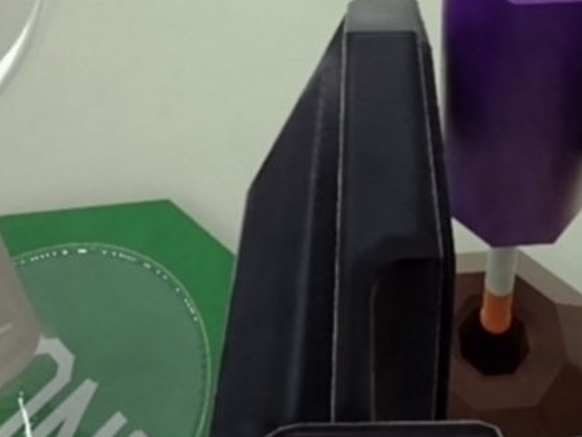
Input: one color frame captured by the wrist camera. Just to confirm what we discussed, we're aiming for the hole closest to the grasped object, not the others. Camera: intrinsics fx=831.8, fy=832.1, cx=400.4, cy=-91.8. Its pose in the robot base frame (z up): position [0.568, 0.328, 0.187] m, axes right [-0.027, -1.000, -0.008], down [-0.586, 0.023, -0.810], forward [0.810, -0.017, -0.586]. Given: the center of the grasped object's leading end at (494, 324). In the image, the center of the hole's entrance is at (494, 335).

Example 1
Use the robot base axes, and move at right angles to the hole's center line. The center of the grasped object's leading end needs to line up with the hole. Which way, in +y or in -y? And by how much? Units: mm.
1 mm -y
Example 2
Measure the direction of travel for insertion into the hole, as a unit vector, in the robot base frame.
[0.00, 0.00, -1.00]
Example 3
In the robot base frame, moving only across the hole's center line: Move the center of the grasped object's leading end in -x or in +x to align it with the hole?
+x
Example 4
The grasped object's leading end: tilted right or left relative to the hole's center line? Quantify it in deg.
0°
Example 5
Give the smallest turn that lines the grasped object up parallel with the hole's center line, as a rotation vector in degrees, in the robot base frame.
[0, 1, 0]
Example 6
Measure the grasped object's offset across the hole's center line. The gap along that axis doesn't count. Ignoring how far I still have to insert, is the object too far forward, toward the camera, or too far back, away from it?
It's too far forward.
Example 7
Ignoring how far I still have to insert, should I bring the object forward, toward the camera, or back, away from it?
I should bring it back.
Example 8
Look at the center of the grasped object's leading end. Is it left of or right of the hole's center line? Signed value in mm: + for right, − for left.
0
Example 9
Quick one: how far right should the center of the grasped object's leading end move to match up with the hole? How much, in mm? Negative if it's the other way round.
0
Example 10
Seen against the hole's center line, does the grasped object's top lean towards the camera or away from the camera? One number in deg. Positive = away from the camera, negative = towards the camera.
-1
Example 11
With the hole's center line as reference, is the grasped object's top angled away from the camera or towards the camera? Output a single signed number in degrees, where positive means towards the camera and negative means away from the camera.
1
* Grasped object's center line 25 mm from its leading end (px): (505, 231)
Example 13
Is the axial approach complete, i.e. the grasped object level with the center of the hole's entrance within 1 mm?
No
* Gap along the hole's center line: 7 mm
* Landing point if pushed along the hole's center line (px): (492, 347)
